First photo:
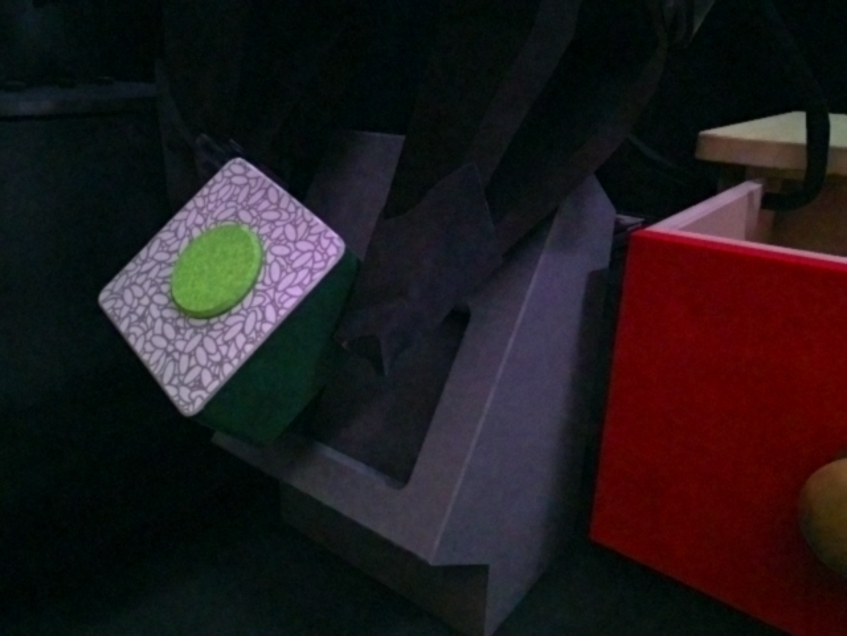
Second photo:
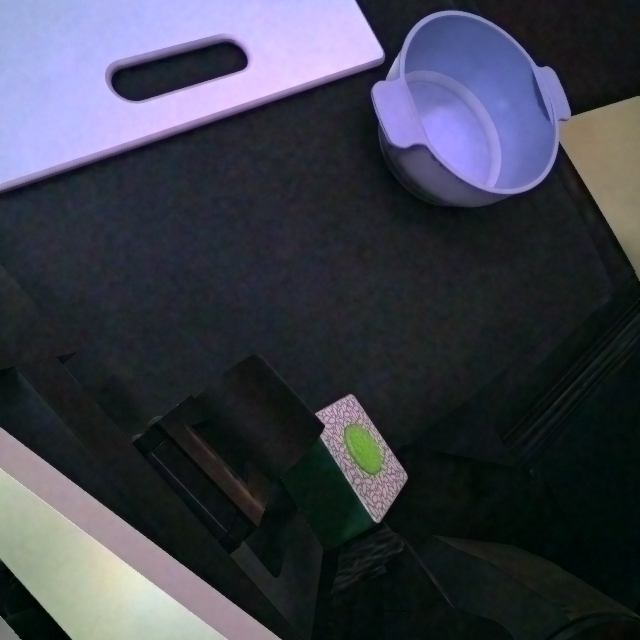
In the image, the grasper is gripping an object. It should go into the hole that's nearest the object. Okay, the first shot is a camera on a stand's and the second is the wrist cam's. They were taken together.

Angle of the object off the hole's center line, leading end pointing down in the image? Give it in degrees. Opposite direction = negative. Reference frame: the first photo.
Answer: 10

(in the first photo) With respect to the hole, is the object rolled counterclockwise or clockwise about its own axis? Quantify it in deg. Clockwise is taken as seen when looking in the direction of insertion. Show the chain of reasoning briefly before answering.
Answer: Across its leading end, its midline runs from [212, 395] to [344, 254]
Matched to the hole, that would run from [231, 409] to [323, 243]
So it's rolled about 18° clockwise
So: 18° clockwise

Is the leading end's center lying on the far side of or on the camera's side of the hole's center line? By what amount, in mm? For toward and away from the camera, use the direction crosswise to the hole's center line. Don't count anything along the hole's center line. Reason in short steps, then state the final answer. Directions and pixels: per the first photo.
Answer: The first photo: leading end at [279, 323], hole at [366, 369]
The second photo: leading end at [318, 478], hole at [257, 496]
Let g be the gap along the axis, d the offset away from the first photo's camera, and s the offset downward in the first photo
s ≈ -1.7 mm
In the first photo it looks 19.5 mm out along the axis: 0.61 g + 0.79 d + 0.01 s = 19.5
In the second photo it looks 5.6 mm across the axis (down is positive): 0.94 d - 0.35 s = 5.6
Solving: g = 25.1 mm, d = 5.3 mm
So: 5.3 mm to the far side

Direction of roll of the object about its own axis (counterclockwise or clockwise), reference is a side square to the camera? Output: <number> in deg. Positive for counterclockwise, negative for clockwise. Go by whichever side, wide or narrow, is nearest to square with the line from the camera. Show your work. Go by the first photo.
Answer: Across its leading end, its midline runs from [212, 395] to [344, 254]
Square to the camera, that would run from [217, 400] to [338, 250]
So it's rolled about 5° clockwise
So: -5

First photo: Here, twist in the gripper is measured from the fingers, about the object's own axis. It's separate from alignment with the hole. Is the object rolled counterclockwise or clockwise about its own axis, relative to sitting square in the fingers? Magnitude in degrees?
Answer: 16° clockwise

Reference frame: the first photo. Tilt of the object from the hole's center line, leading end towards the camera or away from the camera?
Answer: away

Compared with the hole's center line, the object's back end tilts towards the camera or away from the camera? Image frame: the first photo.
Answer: towards
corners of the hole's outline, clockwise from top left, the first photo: [335, 265], [476, 303], [403, 494], [269, 427]
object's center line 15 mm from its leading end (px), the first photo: [234, 289]
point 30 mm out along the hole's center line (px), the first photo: [276, 332]
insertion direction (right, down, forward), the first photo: [0.49, 0.29, 0.82]
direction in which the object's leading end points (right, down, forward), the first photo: [0.35, 0.42, 0.84]
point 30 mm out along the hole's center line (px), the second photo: [321, 457]
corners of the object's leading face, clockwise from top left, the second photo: [262, 449], [313, 419], [366, 501], [325, 556]
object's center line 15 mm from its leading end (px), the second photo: [349, 458]
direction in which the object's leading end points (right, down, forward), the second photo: [-0.71, 0.60, 0.37]
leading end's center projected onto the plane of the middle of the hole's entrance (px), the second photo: [264, 510]
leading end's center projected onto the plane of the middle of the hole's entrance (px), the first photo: [352, 355]
